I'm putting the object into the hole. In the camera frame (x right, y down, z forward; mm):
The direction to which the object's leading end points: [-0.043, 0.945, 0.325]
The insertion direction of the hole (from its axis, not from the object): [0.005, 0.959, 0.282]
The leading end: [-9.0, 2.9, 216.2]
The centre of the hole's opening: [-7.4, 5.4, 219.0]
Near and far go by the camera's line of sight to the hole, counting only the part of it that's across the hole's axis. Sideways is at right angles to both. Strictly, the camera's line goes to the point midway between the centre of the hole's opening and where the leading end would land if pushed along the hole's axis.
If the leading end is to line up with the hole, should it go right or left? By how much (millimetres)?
right, 2 mm
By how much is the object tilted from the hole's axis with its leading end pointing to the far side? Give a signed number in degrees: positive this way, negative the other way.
3
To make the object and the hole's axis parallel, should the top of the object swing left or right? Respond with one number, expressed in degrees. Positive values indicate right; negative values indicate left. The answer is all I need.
-3
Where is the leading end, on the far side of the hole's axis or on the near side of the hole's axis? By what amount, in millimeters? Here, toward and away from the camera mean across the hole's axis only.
near side, 2 mm
